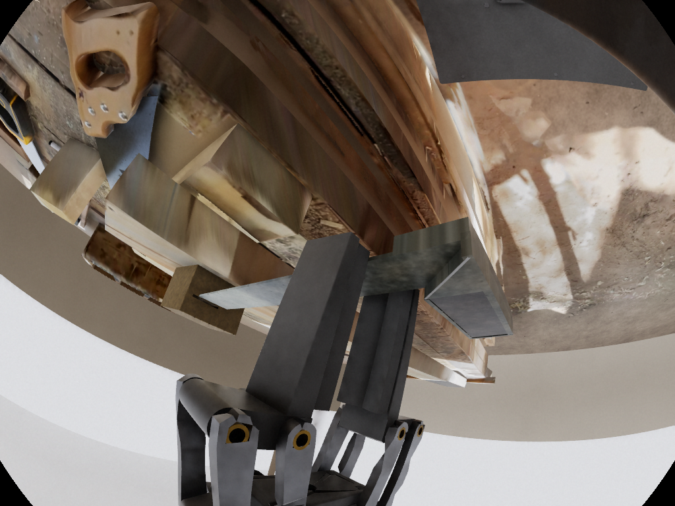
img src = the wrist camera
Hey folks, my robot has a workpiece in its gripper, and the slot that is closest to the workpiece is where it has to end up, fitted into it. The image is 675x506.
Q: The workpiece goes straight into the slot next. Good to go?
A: No. Tilt the workpiece's tail end 5.1° down in the image and 6.3° farther from the camera, pivoting on its leading end. Shift the workpiece 1.9 mm farther from the camera. Then guide it straight in.
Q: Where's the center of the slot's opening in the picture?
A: (205, 301)
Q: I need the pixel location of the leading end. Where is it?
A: (213, 302)
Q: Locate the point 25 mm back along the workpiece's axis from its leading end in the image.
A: (225, 300)
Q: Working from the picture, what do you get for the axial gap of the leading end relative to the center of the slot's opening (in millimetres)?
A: 18.0
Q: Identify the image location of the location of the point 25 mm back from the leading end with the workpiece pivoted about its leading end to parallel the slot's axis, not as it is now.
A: (228, 303)
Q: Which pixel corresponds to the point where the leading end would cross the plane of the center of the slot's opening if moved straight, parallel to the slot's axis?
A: (203, 301)
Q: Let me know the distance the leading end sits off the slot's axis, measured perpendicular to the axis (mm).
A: 2.0
